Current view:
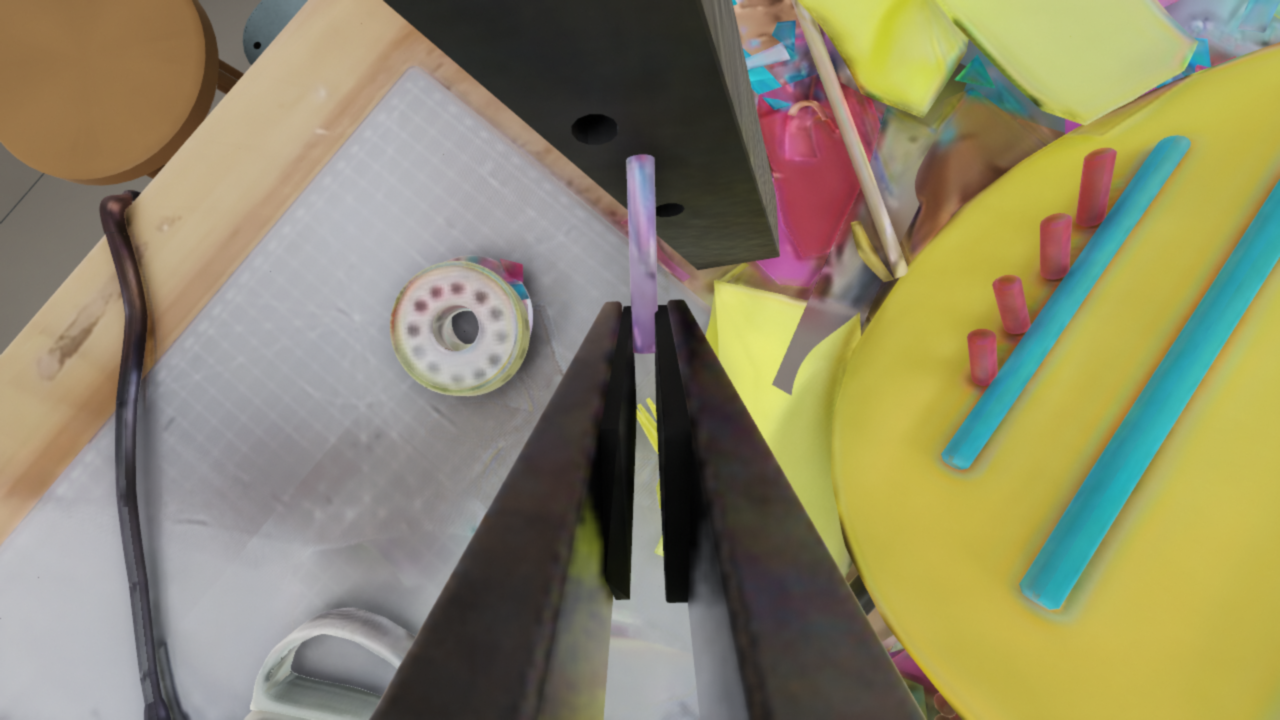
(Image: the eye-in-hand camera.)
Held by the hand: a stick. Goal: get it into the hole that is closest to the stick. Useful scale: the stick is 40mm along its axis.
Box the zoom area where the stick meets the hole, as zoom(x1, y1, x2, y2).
zoom(570, 40, 850, 320)
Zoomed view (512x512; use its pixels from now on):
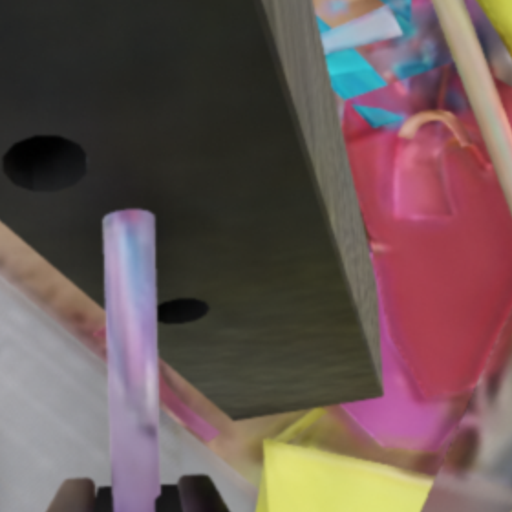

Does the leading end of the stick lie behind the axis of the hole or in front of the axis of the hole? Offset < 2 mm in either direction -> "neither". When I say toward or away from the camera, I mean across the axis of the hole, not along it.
behind

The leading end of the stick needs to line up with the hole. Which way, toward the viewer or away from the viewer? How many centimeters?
0.45 cm toward

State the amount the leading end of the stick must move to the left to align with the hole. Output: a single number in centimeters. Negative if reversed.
0.89

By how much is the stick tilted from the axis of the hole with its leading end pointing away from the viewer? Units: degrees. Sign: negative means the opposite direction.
-10.8

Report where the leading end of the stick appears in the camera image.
(128, 217)

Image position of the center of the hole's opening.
(45, 165)

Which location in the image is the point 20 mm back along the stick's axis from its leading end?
(133, 397)

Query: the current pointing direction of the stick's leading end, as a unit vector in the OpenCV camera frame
[-0.03, -0.99, -0.14]

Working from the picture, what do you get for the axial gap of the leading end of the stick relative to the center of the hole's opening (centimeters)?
0.33

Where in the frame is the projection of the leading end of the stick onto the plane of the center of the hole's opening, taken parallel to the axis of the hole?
(127, 189)

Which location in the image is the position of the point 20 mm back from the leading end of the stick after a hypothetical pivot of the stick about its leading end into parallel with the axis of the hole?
(136, 390)
